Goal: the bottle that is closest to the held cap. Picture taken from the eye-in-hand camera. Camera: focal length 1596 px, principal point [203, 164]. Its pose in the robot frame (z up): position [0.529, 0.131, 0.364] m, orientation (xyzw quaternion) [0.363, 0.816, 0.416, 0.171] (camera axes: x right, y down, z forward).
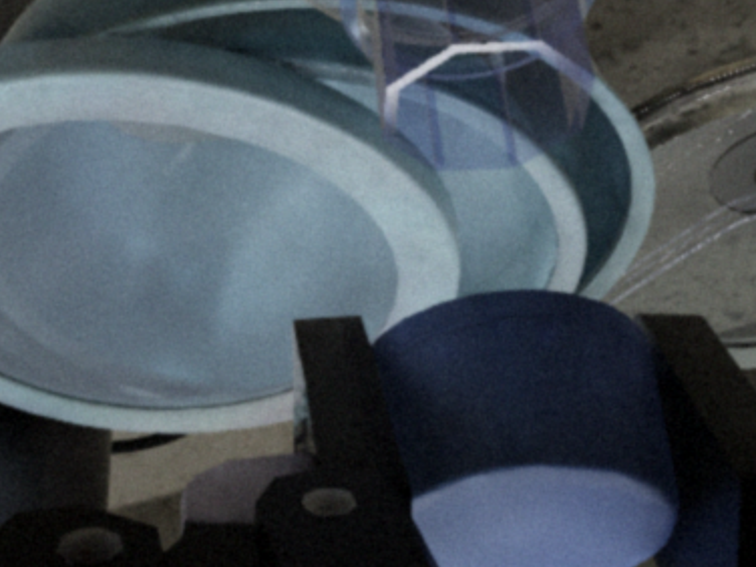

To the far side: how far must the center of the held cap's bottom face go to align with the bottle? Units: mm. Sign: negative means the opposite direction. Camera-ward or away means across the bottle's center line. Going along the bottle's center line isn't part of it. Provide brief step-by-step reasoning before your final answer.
Leading end at [502, 370], bottle at [486, 109]
Gap along the axis ≈ 31.2 mm
Pushed straight on, it lands at [466, 132]
Its miss has a component of 19.2 px to the far side
Scale that way ≈ 5.3 px/mm
Offset = 19.2 / 5.3 = 3.6 mm
Final answer: -3.6
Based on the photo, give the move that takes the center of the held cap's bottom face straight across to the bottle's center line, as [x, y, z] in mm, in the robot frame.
[-4.2, -1.5, 0.0]
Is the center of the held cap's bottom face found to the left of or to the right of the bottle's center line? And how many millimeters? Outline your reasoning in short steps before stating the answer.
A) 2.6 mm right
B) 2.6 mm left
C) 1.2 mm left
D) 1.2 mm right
Leading end at [502, 370], bottle at [486, 109]
Gap along the axis ≈ 31.2 mm
Pushed straight on, it lands at [466, 132]
Its miss has a component of 23.5 px left
Scale that way ≈ 8.89 px/mm
Offset = 23.5 / 8.89 = 2.6 mm
Final answer: B
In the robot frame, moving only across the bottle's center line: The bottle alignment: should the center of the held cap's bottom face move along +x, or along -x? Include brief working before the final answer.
Move right ≈ 2.6 mm, along [-0.83, 0.56, 0.00]
Move to the far side ≈ -3.6 mm, along [0.56, 0.83, 0.00]
x: 2.6 × -0.83 + -3.6 × 0.56 = -4.2 mm
Final answer: -x
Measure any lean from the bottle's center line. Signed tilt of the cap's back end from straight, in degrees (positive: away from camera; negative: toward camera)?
-3°
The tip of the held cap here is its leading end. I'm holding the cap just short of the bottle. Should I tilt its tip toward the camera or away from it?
Toward the camera.
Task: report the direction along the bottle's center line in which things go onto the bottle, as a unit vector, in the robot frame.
[0.00, 0.00, -1.00]
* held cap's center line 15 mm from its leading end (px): [521, 502]
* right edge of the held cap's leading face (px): [651, 352]
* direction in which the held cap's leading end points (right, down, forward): [0.00, -0.78, 0.63]
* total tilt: 3 degrees
